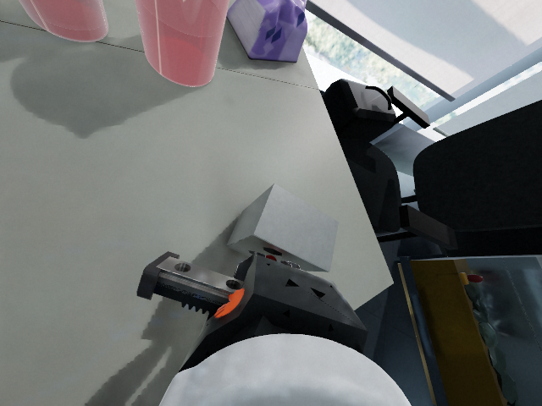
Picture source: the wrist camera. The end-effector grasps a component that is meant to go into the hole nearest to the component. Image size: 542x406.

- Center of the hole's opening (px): (272, 251)
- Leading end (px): (271, 255)
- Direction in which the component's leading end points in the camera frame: [0.27, -0.81, 0.53]
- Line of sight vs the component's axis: 74°
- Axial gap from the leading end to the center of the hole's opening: 3 mm
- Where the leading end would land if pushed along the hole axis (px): (272, 252)
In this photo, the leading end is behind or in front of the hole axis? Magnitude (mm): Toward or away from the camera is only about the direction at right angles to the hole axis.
Can't tell exactly from this view: probably between 8 mm in front and 8 mm behind. A closer look or another angle would help.
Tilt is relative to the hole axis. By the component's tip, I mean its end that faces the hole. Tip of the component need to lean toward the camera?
Yes
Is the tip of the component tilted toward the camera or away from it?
away
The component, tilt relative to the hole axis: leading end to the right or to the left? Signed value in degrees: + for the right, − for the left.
-3
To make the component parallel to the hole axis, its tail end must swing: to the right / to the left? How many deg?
Left, 3°
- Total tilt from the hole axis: 6°
